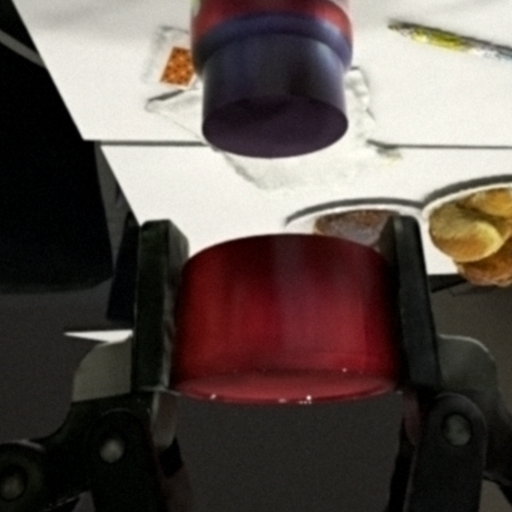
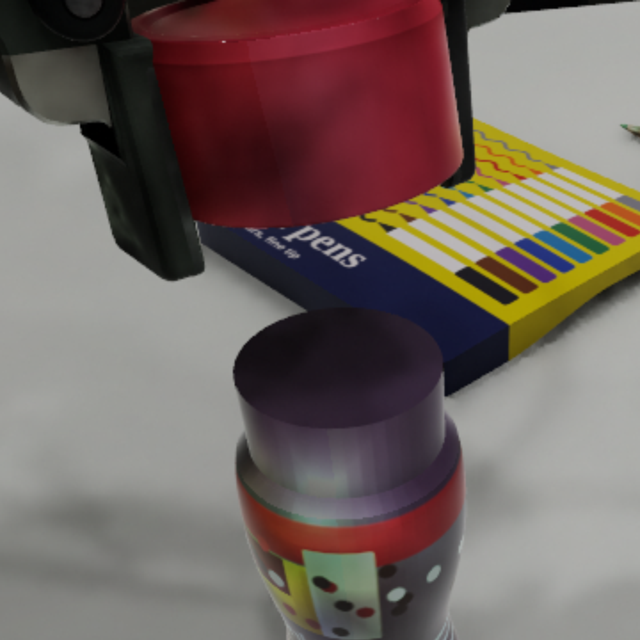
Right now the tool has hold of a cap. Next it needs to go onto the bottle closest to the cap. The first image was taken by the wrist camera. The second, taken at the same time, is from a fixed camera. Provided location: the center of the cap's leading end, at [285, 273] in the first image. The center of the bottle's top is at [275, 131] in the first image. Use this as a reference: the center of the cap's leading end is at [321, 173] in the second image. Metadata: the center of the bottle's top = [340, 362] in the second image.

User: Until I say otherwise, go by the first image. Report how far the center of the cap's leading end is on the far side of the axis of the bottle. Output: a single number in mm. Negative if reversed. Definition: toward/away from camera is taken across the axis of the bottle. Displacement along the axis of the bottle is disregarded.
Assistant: -0.4
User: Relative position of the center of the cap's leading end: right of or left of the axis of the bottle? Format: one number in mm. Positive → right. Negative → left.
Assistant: +0.5
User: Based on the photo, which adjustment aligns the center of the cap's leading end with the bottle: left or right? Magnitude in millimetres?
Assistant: left, 0.5 mm
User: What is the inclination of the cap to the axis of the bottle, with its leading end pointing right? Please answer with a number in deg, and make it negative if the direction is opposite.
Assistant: +3
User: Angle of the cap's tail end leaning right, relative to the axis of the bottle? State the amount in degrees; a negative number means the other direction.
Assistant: -3
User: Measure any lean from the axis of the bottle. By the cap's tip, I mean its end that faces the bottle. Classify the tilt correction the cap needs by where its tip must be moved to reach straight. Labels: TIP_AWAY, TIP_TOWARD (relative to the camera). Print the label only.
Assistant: TIP_TOWARD
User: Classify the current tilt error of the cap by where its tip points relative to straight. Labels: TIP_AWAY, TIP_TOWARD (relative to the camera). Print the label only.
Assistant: TIP_AWAY
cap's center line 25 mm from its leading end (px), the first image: [285, 379]
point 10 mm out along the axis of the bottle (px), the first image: [277, 164]
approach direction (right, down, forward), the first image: [-0.06, -0.93, 0.37]
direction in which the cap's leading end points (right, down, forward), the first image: [-0.01, -0.84, 0.54]
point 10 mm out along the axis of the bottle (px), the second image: [336, 320]
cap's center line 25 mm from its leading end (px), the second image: [285, 18]
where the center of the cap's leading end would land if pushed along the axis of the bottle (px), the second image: [341, 360]
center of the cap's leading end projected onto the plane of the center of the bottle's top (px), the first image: [277, 131]
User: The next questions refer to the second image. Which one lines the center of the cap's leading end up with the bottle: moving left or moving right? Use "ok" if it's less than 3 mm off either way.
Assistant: ok
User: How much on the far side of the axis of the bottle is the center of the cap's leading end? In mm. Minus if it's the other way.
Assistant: +0.6
